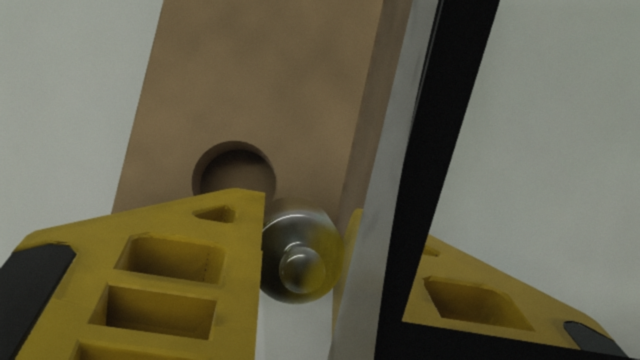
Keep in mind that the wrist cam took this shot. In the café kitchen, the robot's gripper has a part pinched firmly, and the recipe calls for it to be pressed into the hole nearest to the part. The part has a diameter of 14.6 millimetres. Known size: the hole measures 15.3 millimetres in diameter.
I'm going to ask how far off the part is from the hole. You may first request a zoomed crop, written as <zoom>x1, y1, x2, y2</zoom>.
<zoom>70, 60, 370, 360</zoom>
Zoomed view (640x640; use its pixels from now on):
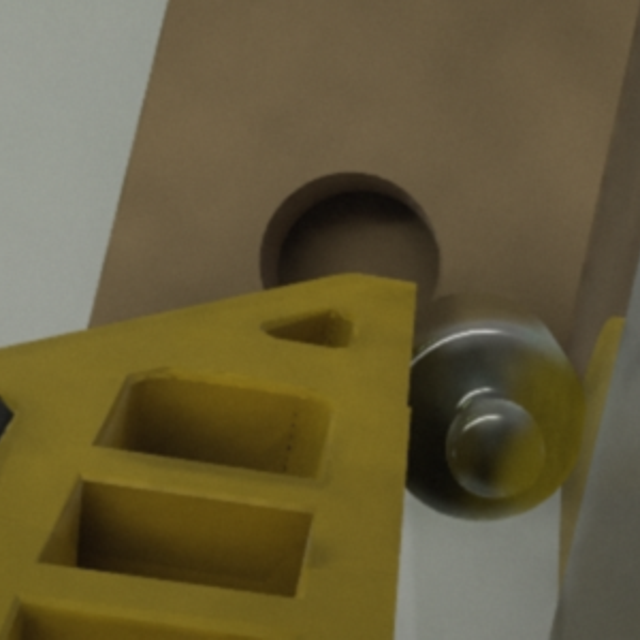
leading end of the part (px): (470, 382)
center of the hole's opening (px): (349, 261)
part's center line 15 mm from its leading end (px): (488, 431)
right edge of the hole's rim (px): (440, 261)
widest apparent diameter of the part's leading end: 188 px
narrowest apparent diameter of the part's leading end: 181 px
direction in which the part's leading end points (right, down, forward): [-0.12, -0.15, 0.98]
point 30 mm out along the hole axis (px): (317, 225)
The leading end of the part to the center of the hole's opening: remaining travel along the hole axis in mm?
Hard to tell from nearly end-on: roughly 1 to 16 mm. A side view would settle it.
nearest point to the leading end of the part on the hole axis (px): (339, 249)
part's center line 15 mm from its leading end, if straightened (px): (471, 381)
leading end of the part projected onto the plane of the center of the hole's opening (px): (469, 382)
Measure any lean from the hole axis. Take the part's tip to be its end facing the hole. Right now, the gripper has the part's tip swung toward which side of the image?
Left
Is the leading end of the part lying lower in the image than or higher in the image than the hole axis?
lower
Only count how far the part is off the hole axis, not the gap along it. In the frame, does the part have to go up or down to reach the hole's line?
It has to go up in the frame.
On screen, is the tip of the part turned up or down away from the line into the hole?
up
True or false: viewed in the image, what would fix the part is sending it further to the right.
False
